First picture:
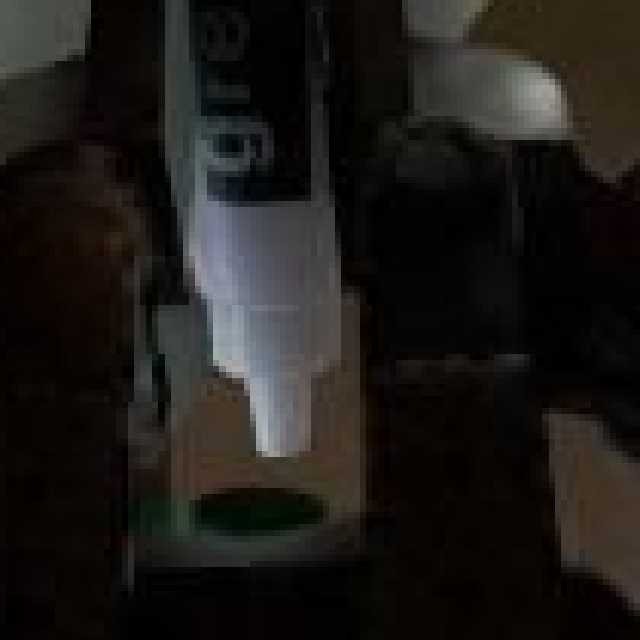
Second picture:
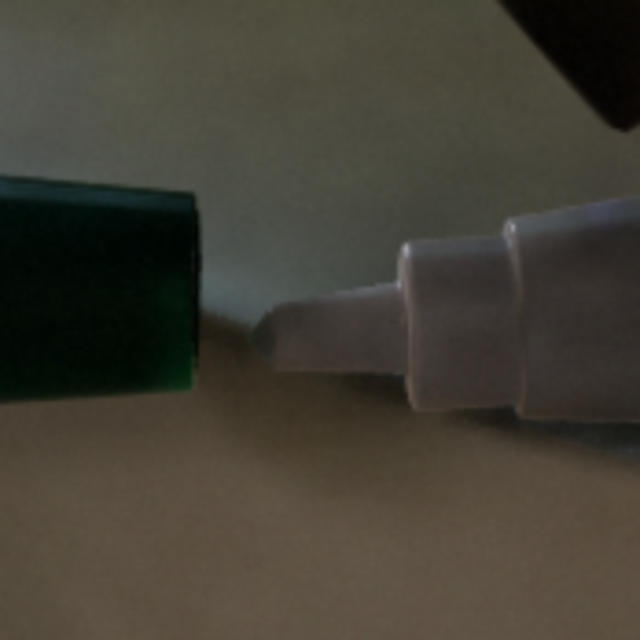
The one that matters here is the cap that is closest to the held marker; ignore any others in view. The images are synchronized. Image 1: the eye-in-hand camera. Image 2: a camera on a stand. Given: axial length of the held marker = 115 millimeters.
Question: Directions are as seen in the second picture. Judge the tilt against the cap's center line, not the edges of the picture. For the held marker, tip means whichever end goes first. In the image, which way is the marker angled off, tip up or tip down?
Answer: Tip down

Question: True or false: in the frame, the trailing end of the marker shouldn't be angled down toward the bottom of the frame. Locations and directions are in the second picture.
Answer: False

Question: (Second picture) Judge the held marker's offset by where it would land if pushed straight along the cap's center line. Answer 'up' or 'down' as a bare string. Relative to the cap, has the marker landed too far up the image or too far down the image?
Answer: down

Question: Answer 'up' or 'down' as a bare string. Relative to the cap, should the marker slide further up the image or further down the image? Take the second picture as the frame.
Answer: up

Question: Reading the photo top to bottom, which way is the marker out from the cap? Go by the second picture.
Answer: Toward the bottom
